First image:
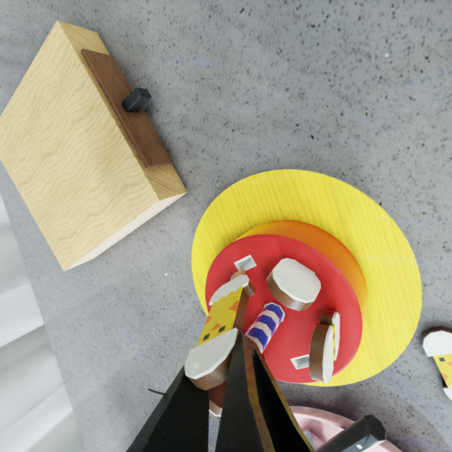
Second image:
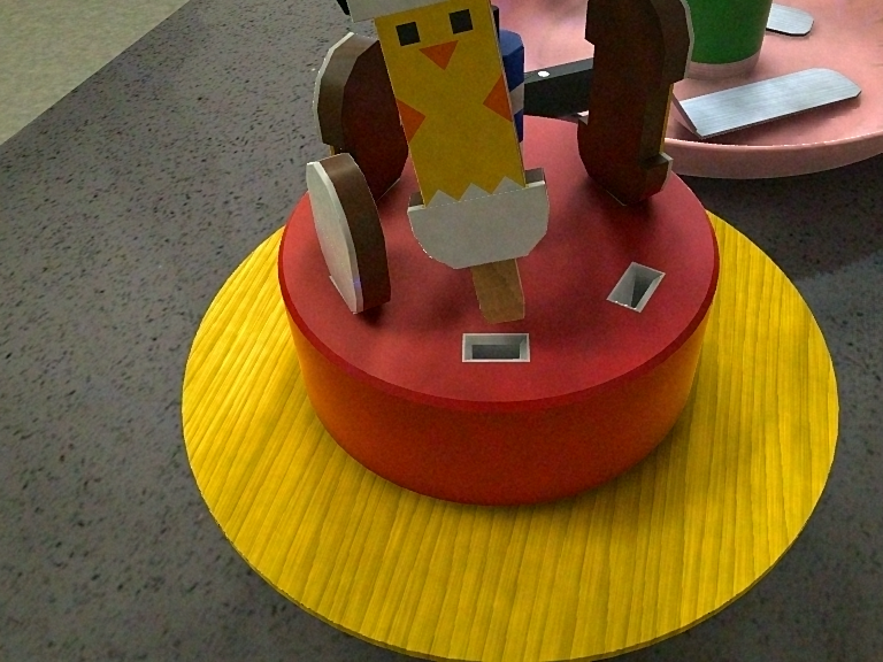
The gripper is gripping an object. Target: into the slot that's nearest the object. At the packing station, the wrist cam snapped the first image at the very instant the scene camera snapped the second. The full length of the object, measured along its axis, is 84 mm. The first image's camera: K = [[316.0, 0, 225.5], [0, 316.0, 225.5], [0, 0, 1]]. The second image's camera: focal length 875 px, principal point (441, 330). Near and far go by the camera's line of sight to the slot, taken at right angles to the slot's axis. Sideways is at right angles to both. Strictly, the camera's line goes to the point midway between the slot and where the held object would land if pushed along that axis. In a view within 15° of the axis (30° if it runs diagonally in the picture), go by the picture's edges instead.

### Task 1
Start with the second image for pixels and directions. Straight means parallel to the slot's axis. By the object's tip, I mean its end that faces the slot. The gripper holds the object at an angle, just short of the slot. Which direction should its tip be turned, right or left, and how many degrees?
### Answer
Left, 12 degrees

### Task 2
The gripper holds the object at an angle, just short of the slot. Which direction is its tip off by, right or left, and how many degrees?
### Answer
Right, 12 degrees

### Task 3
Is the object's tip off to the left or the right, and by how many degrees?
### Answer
The right, 12°

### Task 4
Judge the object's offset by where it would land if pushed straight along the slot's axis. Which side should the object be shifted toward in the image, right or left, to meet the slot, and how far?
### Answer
Left, 2.2 mm

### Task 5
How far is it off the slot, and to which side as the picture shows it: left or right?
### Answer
2.2 mm to the right

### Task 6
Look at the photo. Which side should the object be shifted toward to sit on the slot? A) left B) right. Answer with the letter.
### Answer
A

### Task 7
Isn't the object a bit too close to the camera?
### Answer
No

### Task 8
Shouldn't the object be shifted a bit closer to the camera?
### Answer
Yes

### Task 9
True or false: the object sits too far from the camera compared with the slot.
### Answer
True

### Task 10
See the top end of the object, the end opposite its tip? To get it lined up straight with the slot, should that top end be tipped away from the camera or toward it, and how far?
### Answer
Toward the camera, 13 degrees.

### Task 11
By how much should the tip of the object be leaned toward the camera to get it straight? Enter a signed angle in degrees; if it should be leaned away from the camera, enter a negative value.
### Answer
-13°

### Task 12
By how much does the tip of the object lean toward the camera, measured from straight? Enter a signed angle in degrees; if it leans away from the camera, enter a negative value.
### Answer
13°
